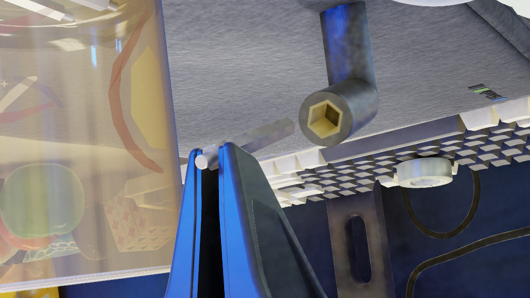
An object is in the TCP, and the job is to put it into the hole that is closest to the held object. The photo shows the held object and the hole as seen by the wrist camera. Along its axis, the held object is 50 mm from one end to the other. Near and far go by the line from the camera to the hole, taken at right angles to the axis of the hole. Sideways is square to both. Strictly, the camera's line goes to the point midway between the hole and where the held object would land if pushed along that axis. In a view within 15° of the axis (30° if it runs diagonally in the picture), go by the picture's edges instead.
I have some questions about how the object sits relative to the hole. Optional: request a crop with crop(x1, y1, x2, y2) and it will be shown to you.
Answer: crop(230, 60, 380, 210)
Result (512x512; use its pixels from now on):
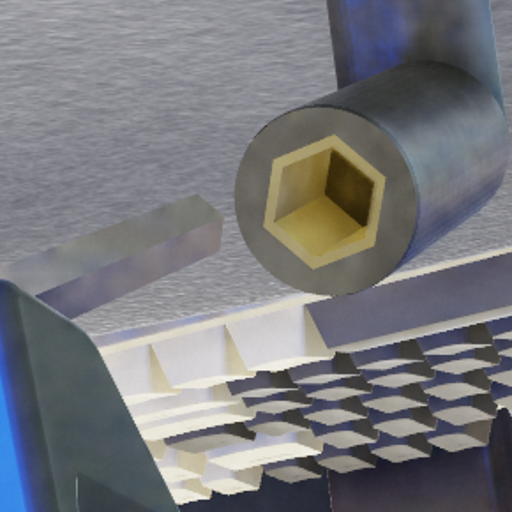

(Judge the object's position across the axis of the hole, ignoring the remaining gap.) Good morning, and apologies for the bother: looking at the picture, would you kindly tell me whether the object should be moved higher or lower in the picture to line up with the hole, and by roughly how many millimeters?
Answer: Lower, by 3.2 mm

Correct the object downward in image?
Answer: Yes

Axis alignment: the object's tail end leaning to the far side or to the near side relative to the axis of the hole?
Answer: near side

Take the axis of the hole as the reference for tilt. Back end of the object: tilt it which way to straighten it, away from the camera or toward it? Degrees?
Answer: Away from the camera, 4°

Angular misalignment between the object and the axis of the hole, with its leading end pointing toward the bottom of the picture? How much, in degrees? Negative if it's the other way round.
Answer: 2

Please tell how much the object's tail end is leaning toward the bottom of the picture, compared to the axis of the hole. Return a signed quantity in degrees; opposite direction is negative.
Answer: -2

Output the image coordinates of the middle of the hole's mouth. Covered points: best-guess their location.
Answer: (323, 202)

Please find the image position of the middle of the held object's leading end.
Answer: (193, 228)

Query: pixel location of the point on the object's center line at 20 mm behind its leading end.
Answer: (97, 268)

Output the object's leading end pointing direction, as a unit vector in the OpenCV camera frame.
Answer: [0.36, -0.17, 0.92]

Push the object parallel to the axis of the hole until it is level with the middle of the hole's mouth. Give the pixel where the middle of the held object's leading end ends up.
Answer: (304, 171)

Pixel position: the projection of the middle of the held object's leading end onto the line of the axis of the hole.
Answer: (215, 263)

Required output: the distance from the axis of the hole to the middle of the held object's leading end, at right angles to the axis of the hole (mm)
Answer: 3.2
